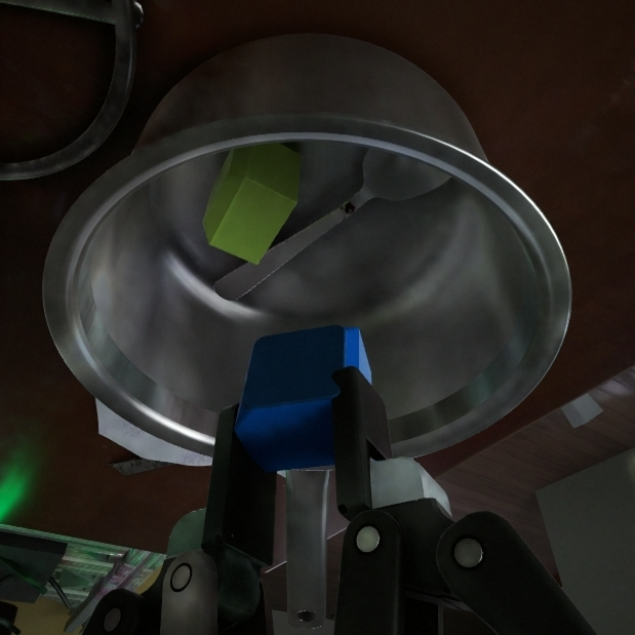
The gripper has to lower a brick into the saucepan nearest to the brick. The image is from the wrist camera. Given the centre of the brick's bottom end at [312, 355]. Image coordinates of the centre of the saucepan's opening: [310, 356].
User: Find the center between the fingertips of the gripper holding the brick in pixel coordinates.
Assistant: [304, 401]
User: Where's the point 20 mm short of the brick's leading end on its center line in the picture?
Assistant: [307, 407]
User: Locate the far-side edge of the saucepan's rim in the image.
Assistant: [309, 464]
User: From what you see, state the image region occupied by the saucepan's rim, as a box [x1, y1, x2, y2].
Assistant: [68, 141, 545, 463]
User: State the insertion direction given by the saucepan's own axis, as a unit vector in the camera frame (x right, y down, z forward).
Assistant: [-0.01, -0.74, 0.67]
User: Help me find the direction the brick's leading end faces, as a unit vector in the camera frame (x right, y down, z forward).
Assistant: [0.04, -0.66, 0.75]
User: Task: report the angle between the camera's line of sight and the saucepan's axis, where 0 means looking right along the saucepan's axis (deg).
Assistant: 51
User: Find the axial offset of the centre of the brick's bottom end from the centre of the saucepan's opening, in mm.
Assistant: 4
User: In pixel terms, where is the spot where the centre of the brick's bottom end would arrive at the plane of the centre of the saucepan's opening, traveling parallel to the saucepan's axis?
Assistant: [312, 344]
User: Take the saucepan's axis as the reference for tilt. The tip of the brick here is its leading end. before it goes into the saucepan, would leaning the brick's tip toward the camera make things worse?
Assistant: no
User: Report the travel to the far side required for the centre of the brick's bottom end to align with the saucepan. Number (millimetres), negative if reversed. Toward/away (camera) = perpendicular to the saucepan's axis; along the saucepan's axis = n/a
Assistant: 6
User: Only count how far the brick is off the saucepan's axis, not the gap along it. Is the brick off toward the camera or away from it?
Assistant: toward
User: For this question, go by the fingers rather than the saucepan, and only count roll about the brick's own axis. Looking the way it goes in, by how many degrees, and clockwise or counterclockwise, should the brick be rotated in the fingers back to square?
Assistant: It should be rotated 14° counterclockwise back to square.
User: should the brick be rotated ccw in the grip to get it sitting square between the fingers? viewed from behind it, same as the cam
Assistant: yes
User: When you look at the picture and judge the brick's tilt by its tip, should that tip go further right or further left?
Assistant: The tip should go further left.
